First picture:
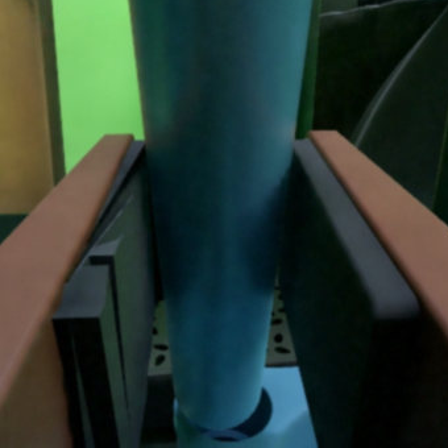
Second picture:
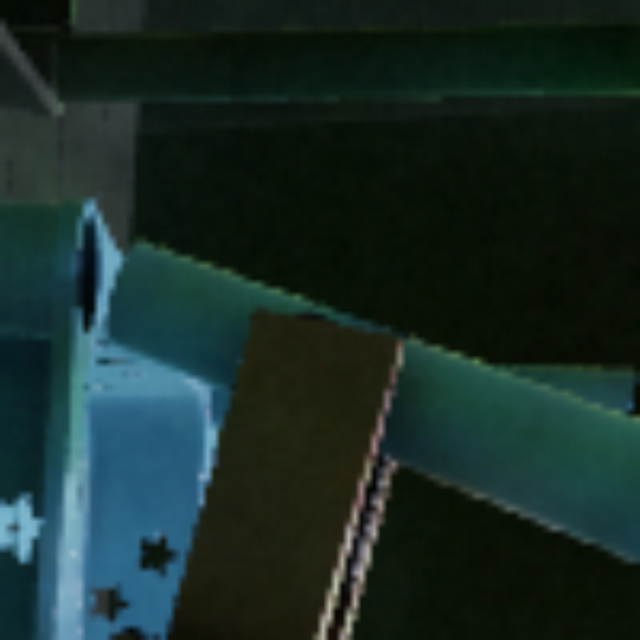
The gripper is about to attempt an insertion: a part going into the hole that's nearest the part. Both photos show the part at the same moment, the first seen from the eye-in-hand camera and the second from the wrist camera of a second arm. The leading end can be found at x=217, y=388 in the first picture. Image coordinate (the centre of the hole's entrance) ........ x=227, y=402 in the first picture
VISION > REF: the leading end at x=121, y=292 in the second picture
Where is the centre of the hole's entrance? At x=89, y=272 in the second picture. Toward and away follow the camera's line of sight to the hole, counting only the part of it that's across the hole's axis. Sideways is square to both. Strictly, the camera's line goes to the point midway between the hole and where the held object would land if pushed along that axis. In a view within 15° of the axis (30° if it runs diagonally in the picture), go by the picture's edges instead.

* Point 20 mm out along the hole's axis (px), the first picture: x=230, y=322
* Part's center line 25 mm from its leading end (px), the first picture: x=218, y=305
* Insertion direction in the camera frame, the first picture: [-0.02, 0.96, 0.28]
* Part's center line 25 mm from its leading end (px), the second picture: x=242, y=339
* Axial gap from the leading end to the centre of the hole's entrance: 7.0 mm
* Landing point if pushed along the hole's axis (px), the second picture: x=85, y=290
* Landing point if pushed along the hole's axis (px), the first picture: x=216, y=416
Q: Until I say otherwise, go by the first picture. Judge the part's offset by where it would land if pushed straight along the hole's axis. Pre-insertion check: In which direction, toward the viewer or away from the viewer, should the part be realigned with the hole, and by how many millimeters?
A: Away from the viewer, 4.0 mm
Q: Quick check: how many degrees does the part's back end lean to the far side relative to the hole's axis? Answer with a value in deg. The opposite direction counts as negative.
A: -17
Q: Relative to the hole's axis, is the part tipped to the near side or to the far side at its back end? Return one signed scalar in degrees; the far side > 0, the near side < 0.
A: -17
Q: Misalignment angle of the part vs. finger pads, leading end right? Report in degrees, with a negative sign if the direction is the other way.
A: 0
